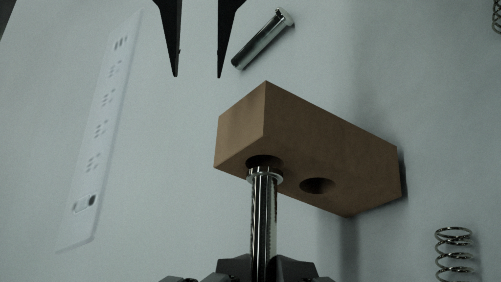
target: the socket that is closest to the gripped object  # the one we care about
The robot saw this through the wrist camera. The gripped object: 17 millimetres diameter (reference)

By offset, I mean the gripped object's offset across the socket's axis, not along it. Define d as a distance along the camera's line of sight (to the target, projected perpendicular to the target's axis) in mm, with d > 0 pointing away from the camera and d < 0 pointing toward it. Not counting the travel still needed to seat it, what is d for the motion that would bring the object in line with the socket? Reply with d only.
-3.9
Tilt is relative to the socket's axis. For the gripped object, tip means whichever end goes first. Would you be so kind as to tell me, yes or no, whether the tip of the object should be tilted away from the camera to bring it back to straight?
Yes
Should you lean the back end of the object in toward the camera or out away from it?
toward
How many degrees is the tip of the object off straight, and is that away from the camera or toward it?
4°, toward the camera
